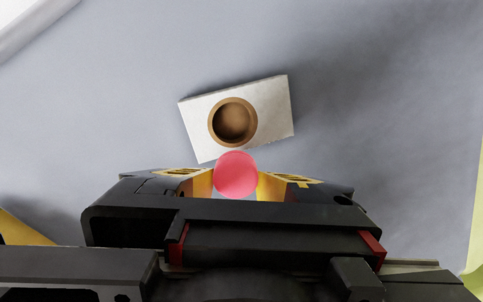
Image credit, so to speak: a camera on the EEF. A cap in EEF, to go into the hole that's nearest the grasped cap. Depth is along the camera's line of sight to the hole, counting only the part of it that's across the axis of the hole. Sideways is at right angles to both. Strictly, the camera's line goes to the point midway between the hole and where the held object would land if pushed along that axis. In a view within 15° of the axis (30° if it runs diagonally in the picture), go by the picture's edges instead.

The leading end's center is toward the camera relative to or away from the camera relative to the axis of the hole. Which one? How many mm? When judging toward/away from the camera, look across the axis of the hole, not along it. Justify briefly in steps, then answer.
Leading end at (235, 169), hole at (233, 123)
Gap along the axis ≈ 16.0 mm
Pushed straight in, it lands at (231, 160)
Its miss has a component of 31.0 px away from the camera
Scale that way ≈ 1.18 px/mm
Offset = 31.0 / 1.18 = 26.3 mm
Answer: Away, 26.3 mm
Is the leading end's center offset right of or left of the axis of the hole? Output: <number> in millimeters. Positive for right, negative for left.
-16.0
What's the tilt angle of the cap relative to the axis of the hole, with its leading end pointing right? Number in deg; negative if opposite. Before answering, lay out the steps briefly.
Leading end at (235, 169)
10 mm back along its center line: (235, 176)
If it were straight, that would be at (238, 175)
The difference has a component of 3.0 px left
At about 1.44 px/mm, that's 3.0 / 1.44 = 2.1 mm
Its tail end leans asin(2.1 / 10) = 12° that way, so its leading end points right
Answer: +12
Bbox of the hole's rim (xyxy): [212, 101, 253, 143]
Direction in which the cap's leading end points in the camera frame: [-0.02, -0.40, 0.92]
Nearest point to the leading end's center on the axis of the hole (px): (237, 128)
